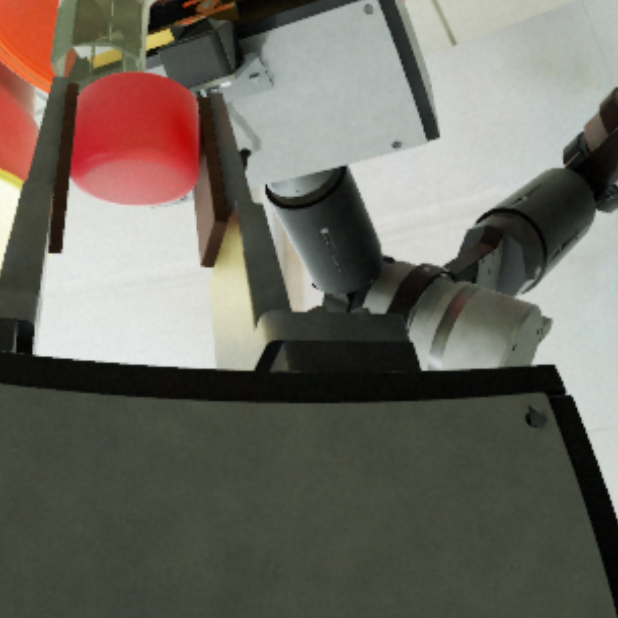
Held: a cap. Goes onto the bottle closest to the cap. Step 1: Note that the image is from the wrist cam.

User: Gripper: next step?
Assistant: Move the cap 10.9 mm left and 2.9 mm away from the camera. Then slide it straight on.

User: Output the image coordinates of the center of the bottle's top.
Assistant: (97, 71)

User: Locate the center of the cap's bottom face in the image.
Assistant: (137, 103)

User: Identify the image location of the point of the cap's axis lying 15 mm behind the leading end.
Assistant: (134, 154)

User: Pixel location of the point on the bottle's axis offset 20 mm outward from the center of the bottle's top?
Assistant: (91, 135)

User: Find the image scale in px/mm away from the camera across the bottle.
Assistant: 2.2

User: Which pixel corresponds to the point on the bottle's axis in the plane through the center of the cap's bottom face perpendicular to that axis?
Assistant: (94, 106)

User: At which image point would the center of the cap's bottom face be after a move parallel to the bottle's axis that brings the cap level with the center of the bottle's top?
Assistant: (139, 67)
